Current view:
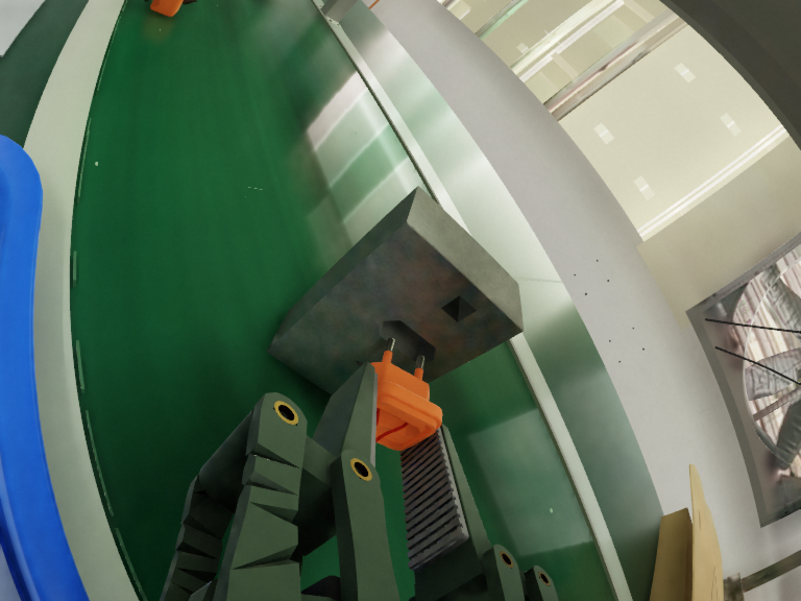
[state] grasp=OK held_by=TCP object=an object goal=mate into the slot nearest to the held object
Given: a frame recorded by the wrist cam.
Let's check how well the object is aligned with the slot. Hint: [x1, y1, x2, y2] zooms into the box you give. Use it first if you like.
[300, 290, 490, 480]
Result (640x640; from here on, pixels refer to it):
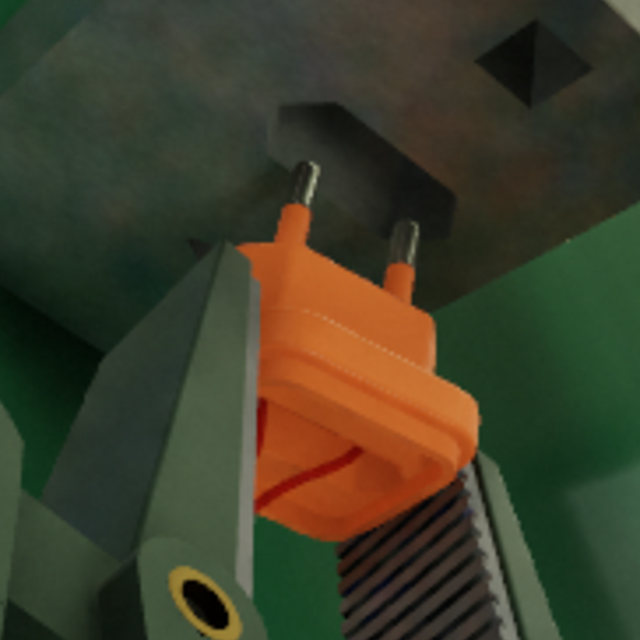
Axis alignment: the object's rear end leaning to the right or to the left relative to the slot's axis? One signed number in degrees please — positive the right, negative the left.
1
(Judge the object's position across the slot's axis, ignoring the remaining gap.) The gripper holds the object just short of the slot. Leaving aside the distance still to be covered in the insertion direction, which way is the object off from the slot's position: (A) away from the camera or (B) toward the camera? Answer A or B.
A
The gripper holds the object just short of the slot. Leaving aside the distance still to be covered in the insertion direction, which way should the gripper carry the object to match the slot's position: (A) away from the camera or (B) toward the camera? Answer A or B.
B
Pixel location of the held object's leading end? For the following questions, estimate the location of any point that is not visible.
(358, 197)
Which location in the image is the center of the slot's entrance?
(362, 175)
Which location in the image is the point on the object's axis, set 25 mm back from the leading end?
(331, 333)
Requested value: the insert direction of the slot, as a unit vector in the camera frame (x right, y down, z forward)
[0.16, -0.64, 0.75]
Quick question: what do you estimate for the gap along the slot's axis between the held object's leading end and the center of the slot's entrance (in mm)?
2
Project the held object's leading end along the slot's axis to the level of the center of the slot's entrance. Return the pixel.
(360, 186)
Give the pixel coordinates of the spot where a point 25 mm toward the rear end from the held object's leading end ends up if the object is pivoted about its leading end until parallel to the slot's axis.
(329, 335)
